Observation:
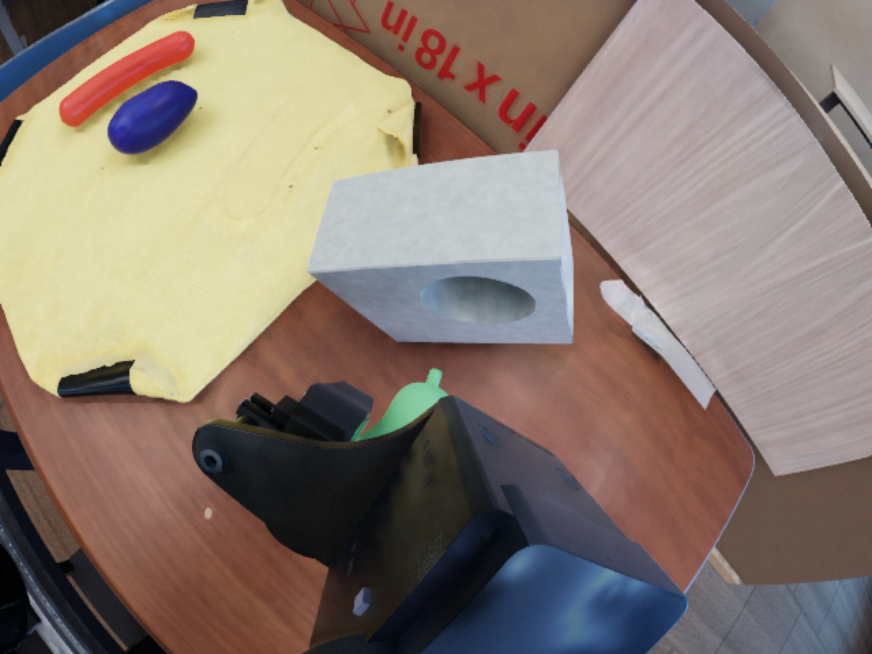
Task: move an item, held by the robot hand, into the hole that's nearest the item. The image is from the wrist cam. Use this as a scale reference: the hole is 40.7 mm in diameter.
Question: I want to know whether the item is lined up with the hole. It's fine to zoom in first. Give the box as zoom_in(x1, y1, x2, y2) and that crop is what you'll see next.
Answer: zoom_in(320, 120, 630, 430)
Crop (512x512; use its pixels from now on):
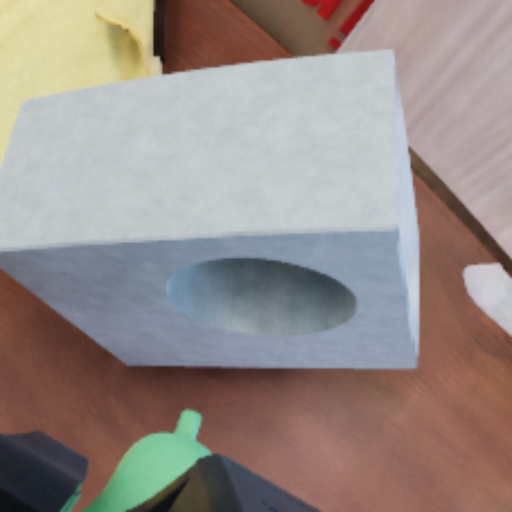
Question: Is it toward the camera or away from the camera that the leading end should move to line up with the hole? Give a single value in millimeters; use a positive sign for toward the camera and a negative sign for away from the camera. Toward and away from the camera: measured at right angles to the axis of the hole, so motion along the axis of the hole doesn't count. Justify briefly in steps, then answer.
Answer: Leading end at (192,412), hole at (260,301)
Gap along the axis ≈ 24.4 mm
Pushed straight in, it lands at (207,303)
Its miss has a component of 8.4 px away from the camera
Scale that way ≈ 1.79 px/mm
Offset = 8.4 / 1.79 = 4.7 mm
=> 4.7
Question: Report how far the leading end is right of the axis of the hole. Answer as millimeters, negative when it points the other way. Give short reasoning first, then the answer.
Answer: Leading end at (192,412), hole at (260,301)
Gap along the axis ≈ 24.4 mm
Pushed straight in, it lands at (207,303)
Its miss has a component of 53.0 px left
Scale that way ≈ 4.69 px/mm
Offset = 53.0 / 4.69 = 11.3 mm
=> -11.3
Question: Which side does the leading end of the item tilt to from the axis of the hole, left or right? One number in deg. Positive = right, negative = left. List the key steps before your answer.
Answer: Leading end at (192,412)
10 mm back along its center line: (177,456)
If it were straight, that would be at (186,460)
The difference has a component of 9.0 px left
At about 4.96 px/mm, that's 9.0 / 4.96 = 1.8 mm
Its tail end leans asin(1.8 / 10) = 10° that way, so its leading end points right
=> 10
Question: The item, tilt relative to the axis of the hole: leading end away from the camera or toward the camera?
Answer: Away
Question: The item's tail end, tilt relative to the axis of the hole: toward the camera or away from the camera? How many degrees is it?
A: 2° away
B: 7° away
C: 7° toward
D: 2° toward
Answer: C
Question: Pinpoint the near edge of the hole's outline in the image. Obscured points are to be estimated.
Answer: (269,259)
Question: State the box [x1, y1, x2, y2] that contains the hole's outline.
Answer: [166, 257, 357, 335]
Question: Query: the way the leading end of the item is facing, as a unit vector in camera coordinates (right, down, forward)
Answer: [0.31, -0.86, 0.41]
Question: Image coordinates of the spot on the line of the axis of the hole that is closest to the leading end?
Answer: (249,414)
